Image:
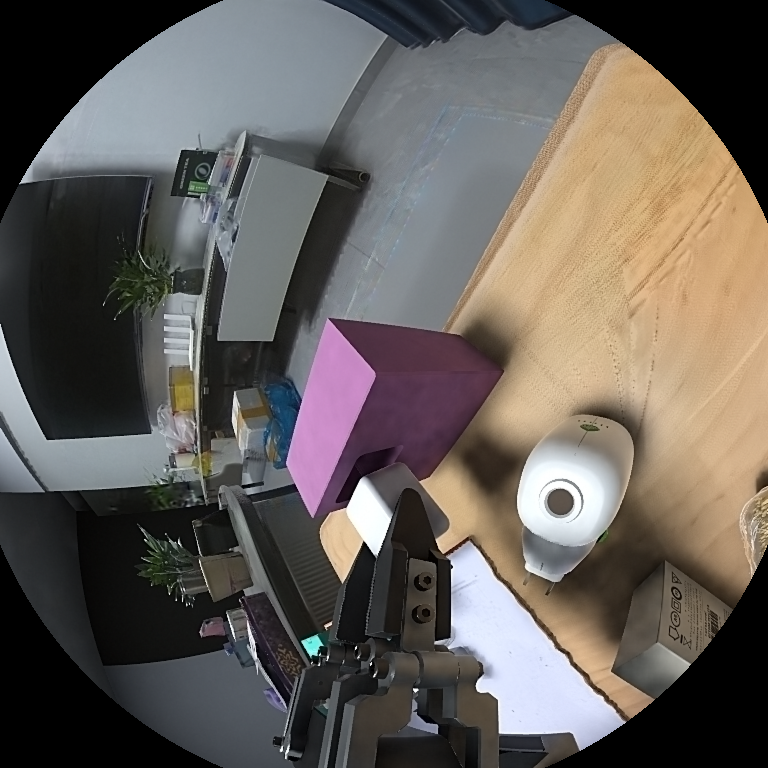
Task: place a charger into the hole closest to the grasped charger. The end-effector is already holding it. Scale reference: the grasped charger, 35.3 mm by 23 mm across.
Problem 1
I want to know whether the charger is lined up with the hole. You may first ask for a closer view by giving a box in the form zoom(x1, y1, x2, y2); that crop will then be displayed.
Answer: zoom(310, 430, 430, 550)
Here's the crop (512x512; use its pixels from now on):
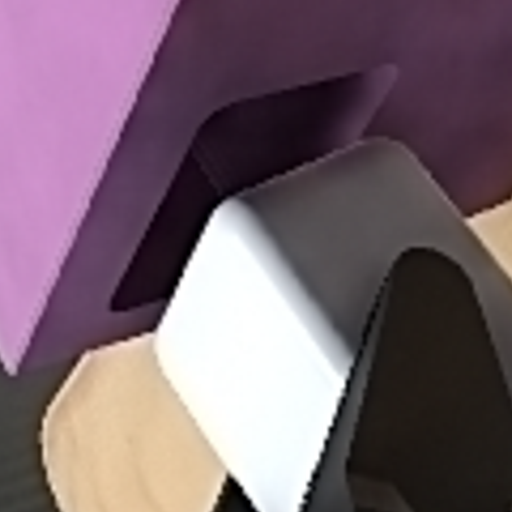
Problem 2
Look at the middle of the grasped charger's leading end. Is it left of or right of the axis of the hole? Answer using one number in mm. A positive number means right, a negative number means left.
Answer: -1.5
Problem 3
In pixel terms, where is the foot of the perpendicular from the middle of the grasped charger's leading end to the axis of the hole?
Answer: (265, 222)
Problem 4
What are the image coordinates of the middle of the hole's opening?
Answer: (248, 197)
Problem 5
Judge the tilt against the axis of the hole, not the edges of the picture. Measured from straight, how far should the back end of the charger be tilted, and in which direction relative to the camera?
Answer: 4°, toward the camera
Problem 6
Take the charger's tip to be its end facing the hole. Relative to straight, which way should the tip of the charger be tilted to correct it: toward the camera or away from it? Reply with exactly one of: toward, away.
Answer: away
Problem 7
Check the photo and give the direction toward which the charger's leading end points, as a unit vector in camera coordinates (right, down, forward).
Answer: [-0.56, -0.64, 0.53]
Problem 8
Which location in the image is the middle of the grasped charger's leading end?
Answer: (257, 234)
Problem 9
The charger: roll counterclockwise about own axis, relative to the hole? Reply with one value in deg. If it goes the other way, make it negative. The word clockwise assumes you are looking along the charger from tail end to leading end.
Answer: 8
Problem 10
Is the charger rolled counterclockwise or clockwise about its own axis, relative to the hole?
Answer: Counterclockwise
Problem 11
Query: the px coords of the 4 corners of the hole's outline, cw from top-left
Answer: (208, 107), (408, 59), (279, 262), (101, 318)
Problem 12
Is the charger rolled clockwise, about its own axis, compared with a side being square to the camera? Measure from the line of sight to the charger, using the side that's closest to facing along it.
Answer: Yes
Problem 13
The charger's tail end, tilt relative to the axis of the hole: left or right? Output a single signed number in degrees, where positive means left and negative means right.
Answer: -1
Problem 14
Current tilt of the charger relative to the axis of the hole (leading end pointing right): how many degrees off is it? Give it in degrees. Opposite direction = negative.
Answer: -1
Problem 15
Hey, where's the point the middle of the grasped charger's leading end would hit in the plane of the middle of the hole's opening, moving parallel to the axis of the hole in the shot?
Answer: (240, 209)
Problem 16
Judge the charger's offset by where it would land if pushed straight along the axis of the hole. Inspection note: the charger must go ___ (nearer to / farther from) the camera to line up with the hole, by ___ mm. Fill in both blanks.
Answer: Nearer to, 1.8 mm
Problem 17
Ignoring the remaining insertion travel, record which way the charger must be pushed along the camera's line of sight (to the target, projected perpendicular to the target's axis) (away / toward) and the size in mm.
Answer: Toward, 1.8 mm
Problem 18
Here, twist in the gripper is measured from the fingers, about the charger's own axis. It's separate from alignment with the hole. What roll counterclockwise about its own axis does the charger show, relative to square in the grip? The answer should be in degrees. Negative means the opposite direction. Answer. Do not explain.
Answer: 7
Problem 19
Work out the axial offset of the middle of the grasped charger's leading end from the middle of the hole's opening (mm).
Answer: 3.5 mm
